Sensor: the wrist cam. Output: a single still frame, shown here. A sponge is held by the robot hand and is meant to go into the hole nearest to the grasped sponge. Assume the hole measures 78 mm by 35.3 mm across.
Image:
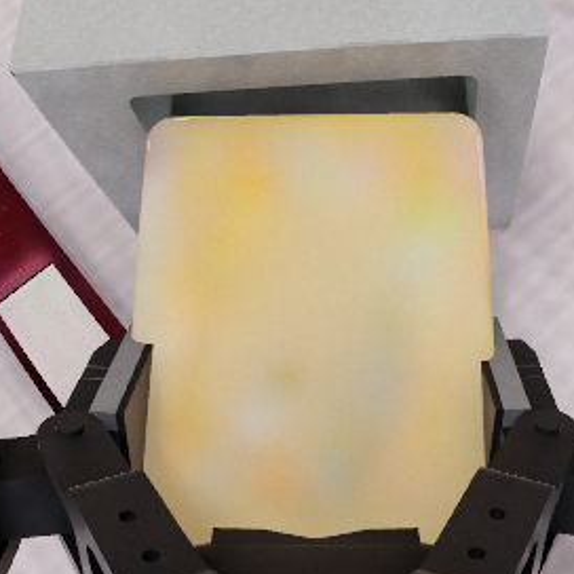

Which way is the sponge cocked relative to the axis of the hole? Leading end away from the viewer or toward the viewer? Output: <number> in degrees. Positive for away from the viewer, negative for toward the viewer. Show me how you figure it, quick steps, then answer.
If it were straight, the sponge would be seen about 63° from end-on
It's seen about 66° from end-on
Its tail end leans 66 - 63 = 3° away from the viewer, so its leading end points toward the viewer
Final answer: -3

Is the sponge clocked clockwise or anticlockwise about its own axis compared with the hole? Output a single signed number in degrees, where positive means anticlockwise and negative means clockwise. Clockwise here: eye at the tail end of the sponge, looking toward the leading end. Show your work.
Across its leading end, its midline runs from [162, 141] to [473, 136]
Matched to the hole, that would run from [164, 144] to [474, 133]
So it's rolled about 3° clockwise
Final answer: -3

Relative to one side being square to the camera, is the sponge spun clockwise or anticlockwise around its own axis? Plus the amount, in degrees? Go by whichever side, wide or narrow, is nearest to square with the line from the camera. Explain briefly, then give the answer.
Across its leading end, its midline runs from [162, 141] to [473, 136]
Square to the camera, that would run from [160, 137] to [472, 141]
So it's rolled about 4° anticlockwise
Final answer: 4 degrees anticlockwise
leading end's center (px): [316, 139]
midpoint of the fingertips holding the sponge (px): [314, 356]
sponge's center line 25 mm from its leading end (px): [315, 242]
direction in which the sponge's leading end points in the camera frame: [0.00, -0.92, 0.39]
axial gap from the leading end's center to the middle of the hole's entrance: 3.6 mm
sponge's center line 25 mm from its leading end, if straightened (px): [317, 240]
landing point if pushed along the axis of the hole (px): [316, 125]
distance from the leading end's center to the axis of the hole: 2.0 mm
